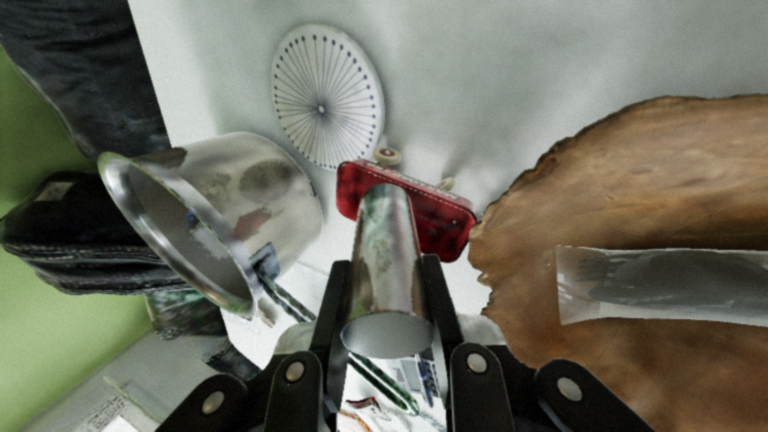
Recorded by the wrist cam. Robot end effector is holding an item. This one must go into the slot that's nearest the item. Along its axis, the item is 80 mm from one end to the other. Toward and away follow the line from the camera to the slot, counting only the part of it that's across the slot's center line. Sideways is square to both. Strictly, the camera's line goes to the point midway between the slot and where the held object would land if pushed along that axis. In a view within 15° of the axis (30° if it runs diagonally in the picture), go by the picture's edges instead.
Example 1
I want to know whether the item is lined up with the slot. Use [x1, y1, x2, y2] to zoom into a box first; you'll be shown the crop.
[170, 60, 530, 420]
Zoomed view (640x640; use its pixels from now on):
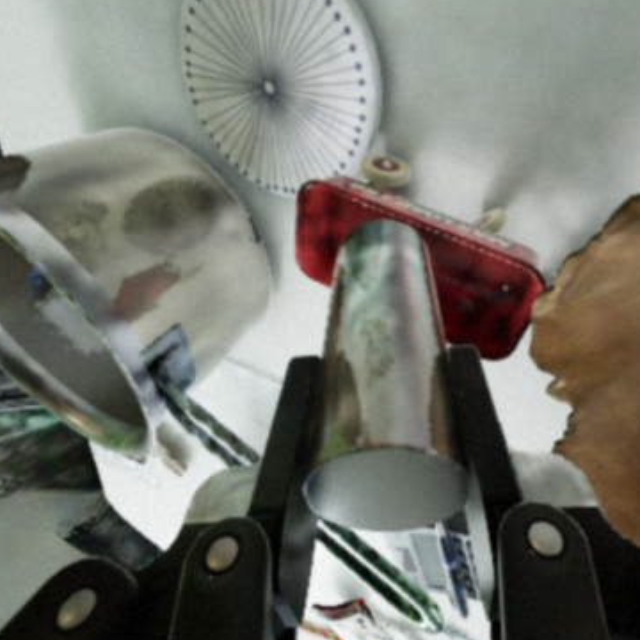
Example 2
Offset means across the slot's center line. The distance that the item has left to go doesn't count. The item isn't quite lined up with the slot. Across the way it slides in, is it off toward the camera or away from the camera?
toward
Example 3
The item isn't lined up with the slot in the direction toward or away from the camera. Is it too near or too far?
Too near
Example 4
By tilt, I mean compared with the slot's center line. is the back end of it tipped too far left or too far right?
right
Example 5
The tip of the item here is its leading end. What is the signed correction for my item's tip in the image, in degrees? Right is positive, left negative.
23°
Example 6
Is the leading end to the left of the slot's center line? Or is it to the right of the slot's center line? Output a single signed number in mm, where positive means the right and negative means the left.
-8.7
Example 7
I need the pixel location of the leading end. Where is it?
(382, 260)
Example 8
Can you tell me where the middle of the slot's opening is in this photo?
(402, 273)
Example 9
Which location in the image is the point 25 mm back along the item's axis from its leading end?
(383, 306)
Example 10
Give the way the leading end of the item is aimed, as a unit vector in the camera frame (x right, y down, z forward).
[-0.01, -0.59, 0.81]
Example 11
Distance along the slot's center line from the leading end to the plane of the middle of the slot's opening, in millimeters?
11.3 mm
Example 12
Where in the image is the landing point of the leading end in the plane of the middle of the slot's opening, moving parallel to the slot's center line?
(395, 245)
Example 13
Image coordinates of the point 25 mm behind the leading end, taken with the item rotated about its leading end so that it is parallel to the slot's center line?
(347, 300)
